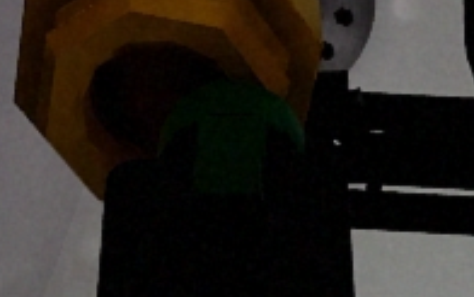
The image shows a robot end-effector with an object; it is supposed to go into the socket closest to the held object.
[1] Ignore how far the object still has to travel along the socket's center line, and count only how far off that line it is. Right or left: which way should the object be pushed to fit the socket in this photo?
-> It should be pushed to the left.
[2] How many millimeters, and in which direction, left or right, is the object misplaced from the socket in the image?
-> 8.6 mm, right
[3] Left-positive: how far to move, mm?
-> 8.6 mm
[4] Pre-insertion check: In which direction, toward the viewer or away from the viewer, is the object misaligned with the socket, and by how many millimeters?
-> Away from the viewer, 1.0 mm
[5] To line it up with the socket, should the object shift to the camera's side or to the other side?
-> the camera's side
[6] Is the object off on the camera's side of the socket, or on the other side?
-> the other side
